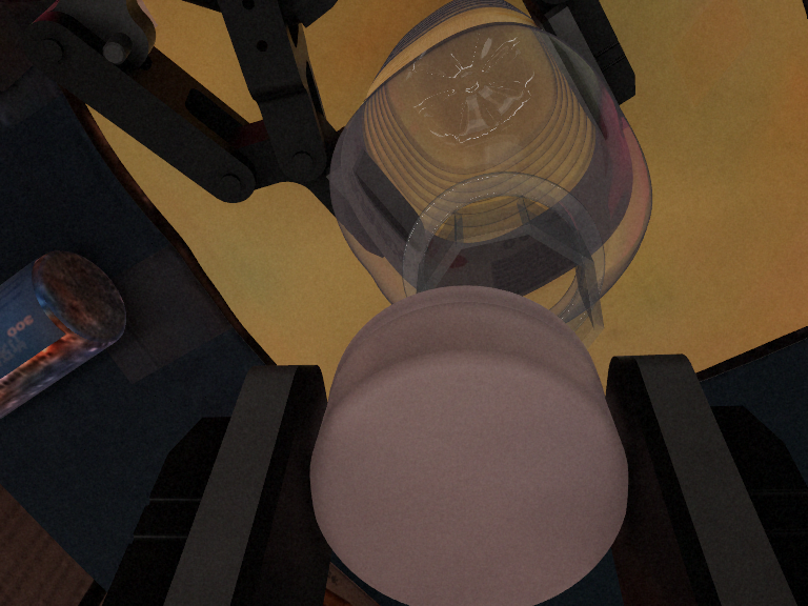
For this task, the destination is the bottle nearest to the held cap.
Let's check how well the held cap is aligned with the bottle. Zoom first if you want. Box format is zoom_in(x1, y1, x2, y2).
zoom_in(180, 116, 670, 606)
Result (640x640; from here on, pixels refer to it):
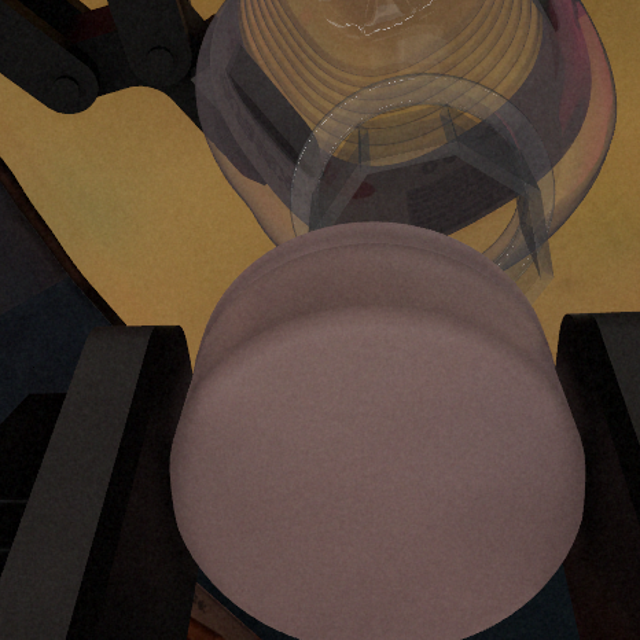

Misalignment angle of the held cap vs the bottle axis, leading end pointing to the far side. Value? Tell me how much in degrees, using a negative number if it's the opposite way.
2

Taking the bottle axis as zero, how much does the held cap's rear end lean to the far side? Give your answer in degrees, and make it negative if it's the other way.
-2

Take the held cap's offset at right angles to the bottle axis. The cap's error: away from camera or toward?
Away from the camera.

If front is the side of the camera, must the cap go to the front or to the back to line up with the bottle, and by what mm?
To the front, 3.0 mm.

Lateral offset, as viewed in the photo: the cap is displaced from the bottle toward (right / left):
Left

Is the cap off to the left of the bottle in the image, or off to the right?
It's off to the left.

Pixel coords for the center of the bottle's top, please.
(431,259)

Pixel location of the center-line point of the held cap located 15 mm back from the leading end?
(374,486)

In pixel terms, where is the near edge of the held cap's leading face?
(353,221)

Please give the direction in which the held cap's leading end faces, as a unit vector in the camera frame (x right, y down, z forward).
[0.06, -0.39, 0.92]

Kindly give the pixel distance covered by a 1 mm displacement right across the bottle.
9.4

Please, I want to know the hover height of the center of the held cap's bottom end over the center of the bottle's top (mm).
18.5 mm

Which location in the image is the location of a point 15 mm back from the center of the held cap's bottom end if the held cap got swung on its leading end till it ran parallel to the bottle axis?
(374,491)

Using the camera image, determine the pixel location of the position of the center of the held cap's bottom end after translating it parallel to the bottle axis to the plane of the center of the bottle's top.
(369,289)
